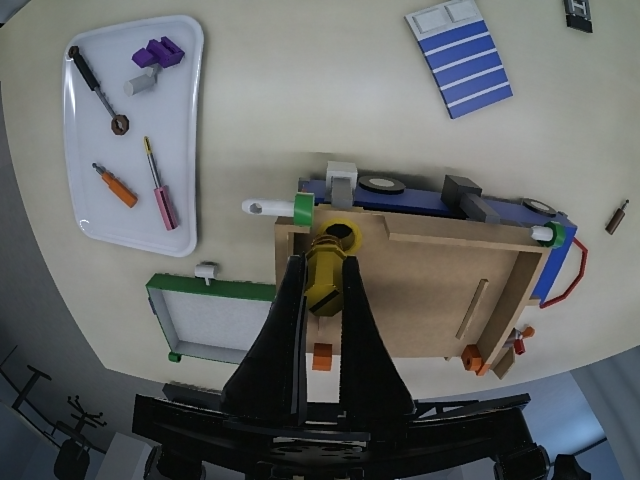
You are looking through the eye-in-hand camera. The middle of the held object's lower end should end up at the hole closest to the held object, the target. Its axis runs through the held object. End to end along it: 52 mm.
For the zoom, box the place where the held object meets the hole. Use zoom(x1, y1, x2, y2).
zoom(270, 200, 390, 320)
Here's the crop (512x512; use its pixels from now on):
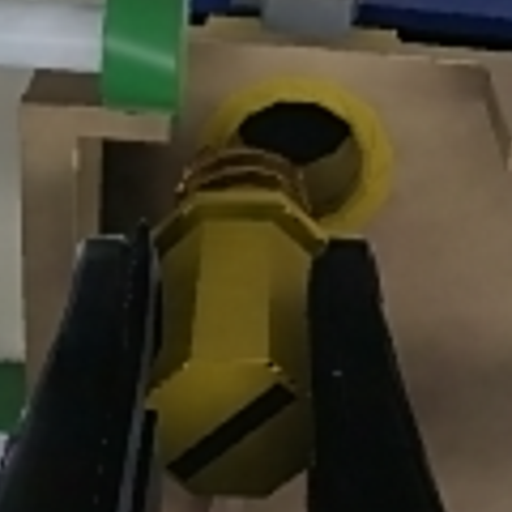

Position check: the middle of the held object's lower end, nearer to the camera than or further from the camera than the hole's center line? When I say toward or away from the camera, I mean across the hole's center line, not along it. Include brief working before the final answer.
Leading end at (243, 190), hole at (293, 167)
Gap along the axis ≈ 0.8 mm
Pushed straight in, it lands at (243, 188)
Its miss has a component of 21.7 px further from the camera
Scale that way ≈ 6.28 px/mm
Offset = 21.7 / 6.28 = 3.5 mm
Answer: further

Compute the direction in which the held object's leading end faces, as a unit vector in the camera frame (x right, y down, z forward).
[0.05, -0.47, 0.88]

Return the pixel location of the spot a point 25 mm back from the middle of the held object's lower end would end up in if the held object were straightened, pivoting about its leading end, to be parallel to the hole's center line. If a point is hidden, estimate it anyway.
(236, 290)
